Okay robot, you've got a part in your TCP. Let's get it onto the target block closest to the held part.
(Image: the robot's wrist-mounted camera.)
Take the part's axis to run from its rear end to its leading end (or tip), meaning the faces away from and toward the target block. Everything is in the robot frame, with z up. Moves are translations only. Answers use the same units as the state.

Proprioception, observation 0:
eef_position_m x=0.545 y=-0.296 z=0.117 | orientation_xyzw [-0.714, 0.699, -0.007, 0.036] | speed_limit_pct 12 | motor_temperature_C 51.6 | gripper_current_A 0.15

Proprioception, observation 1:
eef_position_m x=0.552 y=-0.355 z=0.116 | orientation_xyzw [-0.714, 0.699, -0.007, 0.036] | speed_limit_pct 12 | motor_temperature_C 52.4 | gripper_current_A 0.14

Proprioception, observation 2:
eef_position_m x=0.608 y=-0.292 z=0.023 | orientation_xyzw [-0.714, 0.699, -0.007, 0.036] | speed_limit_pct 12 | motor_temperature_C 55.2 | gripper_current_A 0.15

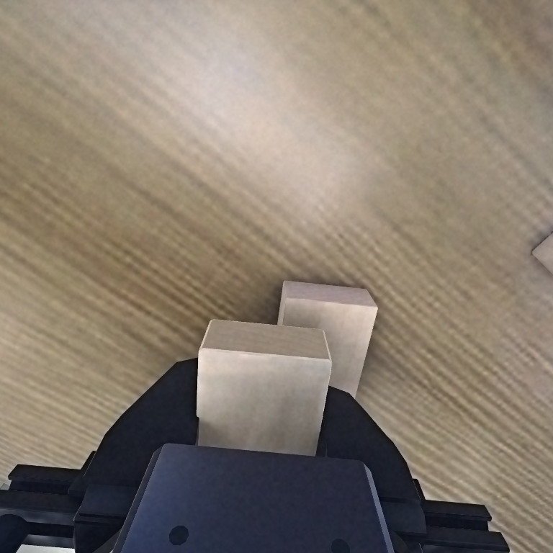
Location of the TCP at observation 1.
x=0.552 y=-0.355 z=0.116
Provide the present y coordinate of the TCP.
-0.292
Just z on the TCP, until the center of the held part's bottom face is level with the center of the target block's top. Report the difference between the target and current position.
x=0.000 y=0.000 z=-0.022
